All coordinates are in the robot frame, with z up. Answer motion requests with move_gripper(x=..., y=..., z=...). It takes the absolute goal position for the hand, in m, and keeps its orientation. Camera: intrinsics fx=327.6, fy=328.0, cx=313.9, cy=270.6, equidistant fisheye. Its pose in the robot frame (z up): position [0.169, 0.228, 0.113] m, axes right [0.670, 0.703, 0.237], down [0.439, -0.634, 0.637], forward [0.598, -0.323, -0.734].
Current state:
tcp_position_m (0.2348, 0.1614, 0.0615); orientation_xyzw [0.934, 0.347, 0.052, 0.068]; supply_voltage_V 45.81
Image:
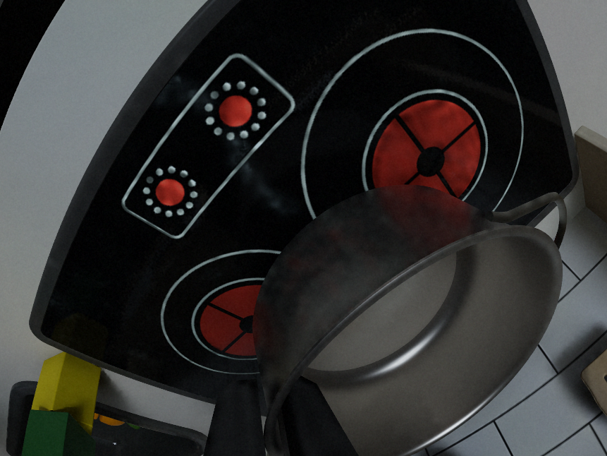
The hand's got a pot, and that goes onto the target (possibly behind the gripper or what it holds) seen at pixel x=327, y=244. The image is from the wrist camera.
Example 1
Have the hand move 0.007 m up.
move_gripper(x=0.2348, y=0.1614, z=0.0685)
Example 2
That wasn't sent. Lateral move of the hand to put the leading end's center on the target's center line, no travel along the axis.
move_gripper(x=0.2095, y=0.1625, z=0.0615)
